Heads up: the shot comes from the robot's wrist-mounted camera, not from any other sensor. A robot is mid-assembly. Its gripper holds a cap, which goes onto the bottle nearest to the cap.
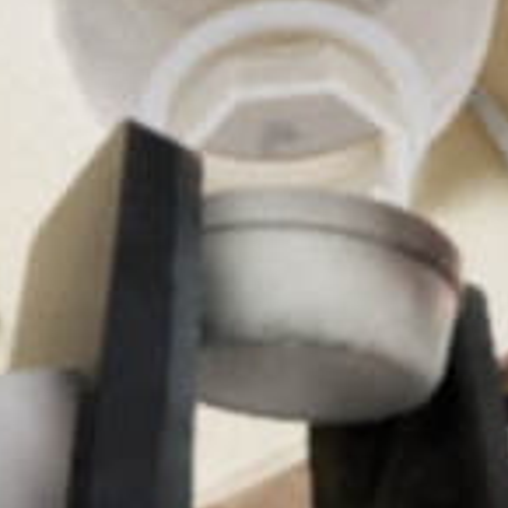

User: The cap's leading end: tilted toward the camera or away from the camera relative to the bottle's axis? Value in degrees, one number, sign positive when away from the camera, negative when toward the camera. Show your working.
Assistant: If it were straight, the cap would be seen about 42° from end-on
It's seen about 64° from end-on
Its tail end leans 64 - 42 = 22° away from the camera, so its leading end points toward the camera
Answer: -22
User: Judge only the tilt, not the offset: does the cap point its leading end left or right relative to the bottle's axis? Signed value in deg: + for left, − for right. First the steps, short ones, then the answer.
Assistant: Leading end at (300, 268)
10 mm back along its center line: (289, 370)
If it were straight, that would be at (309, 347)
The difference has a component of 22.7 px left
At about 11.73 px/mm, that's 22.7 / 11.73 = 1.9 mm
Its tail end leans asin(1.9 / 10) = 11° that way, so its leading end points right
Answer: -11
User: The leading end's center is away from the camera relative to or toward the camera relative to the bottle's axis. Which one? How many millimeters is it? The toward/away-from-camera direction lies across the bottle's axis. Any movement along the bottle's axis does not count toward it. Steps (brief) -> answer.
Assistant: Leading end at (300, 268), bottle at (293, 185)
Gap along the axis ≈ 7.8 mm
Pushed straight on, it lands at (294, 216)
Its miss has a component of 30.2 px away from the camera
Scale that way ≈ 8.11 px/mm
Offset = 30.2 / 8.11 = 3.7 mm
Answer: away, 3.7 mm
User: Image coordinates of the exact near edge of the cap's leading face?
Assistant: (274, 181)
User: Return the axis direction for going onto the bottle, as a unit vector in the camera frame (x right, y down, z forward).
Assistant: [-0.04, -0.61, 0.79]
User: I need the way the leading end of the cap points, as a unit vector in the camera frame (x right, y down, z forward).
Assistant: [0.11, -0.86, 0.49]
